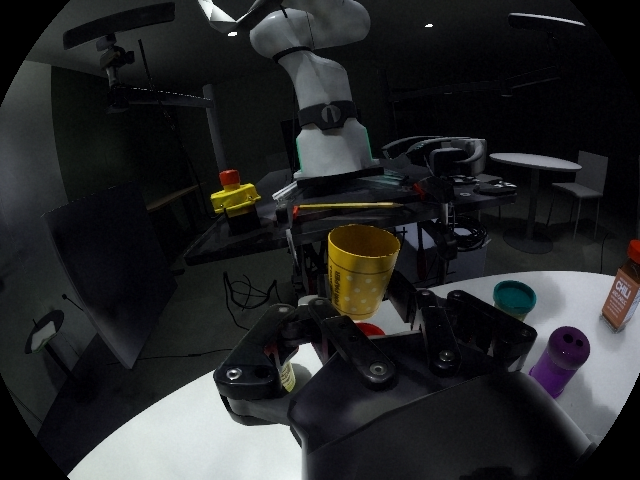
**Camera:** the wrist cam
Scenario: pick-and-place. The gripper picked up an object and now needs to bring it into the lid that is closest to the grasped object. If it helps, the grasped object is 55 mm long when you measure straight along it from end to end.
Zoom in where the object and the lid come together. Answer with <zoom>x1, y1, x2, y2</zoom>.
<zoom>260, 190, 440, 370</zoom>
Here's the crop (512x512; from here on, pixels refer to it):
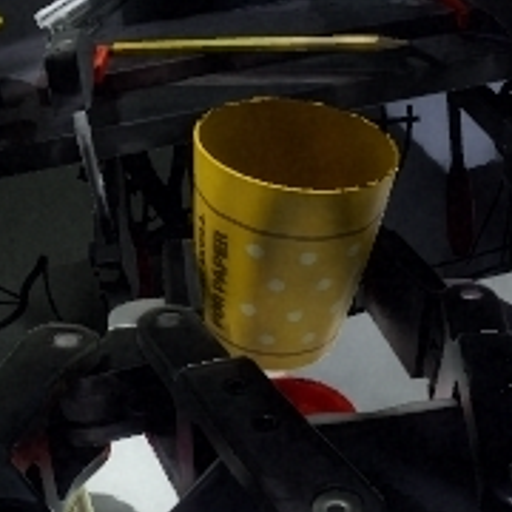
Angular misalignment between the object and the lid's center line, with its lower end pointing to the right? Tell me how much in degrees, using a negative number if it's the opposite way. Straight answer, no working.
-13.0
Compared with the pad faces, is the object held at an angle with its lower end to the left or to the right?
left
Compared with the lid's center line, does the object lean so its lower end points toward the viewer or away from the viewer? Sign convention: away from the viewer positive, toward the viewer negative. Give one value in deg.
3.0
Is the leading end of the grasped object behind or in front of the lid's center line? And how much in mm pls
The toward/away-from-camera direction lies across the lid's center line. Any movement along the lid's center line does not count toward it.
behind, 6 mm
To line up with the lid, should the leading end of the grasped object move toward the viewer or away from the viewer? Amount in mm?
toward, 6 mm
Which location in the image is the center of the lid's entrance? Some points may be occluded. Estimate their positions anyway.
(276, 435)
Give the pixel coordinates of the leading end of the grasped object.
(267, 325)
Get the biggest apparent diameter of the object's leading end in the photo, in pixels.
139 px
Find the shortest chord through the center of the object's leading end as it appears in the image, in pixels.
91 px
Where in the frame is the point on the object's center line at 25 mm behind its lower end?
(281, 249)
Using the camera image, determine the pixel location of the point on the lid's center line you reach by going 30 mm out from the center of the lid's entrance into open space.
(267, 362)
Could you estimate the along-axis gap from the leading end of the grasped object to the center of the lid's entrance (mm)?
38 mm
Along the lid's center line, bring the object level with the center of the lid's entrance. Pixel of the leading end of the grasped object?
(279, 420)
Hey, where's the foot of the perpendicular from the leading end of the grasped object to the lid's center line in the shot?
(264, 340)
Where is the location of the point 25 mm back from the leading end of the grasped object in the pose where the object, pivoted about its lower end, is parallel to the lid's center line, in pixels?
(257, 248)
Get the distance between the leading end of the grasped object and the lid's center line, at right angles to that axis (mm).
6 mm
